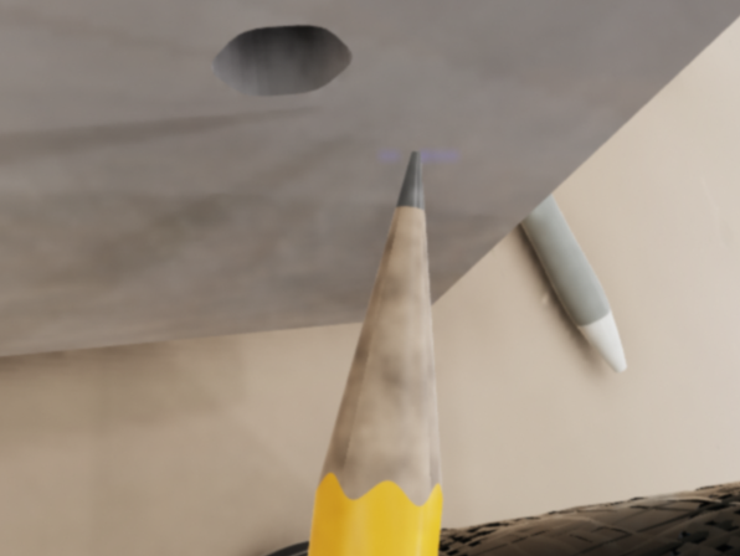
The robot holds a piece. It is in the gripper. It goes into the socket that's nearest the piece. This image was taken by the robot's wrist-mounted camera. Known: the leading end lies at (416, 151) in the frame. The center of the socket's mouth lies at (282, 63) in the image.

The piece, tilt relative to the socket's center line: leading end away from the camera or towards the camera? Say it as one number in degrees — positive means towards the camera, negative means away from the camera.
6.5
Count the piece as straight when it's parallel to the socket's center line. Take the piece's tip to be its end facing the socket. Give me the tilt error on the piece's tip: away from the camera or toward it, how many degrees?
Toward the camera, 6.5°
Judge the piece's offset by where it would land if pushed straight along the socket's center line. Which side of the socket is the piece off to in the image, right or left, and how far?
Right, 7 mm
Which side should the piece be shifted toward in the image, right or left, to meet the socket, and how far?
Left, 7 mm
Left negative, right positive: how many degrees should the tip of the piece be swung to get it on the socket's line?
-15.1°
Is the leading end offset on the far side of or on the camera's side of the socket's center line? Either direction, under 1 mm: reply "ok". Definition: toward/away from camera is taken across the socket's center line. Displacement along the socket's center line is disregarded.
far side
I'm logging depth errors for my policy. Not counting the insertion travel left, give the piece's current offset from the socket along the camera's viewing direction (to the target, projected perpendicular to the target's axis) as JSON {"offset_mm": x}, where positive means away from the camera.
{"offset_mm": 7}
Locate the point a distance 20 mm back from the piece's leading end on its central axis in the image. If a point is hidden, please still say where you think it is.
(380, 485)
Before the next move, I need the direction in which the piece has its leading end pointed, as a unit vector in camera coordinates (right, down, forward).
[0.10, -0.97, 0.23]
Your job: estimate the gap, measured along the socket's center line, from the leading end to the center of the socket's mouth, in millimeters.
4 mm
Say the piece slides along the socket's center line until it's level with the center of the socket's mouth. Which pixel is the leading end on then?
(407, 99)
